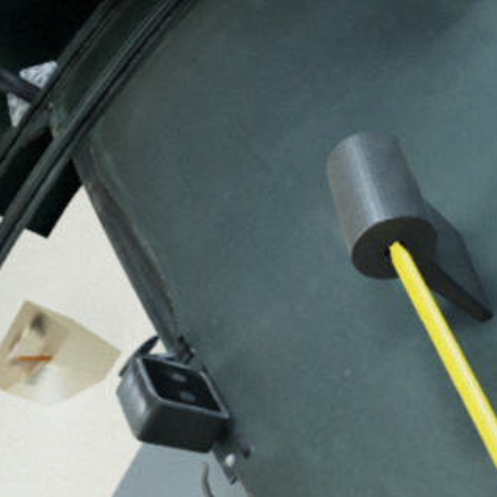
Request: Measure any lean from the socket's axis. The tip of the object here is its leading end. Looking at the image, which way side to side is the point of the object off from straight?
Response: Left

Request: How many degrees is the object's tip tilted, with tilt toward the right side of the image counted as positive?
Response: -6°

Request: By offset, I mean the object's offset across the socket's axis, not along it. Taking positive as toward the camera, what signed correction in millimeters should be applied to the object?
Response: -6.7 mm

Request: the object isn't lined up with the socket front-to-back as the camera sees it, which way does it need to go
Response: back, away from the camera

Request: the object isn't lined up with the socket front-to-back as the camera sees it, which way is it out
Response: forward, toward the camera
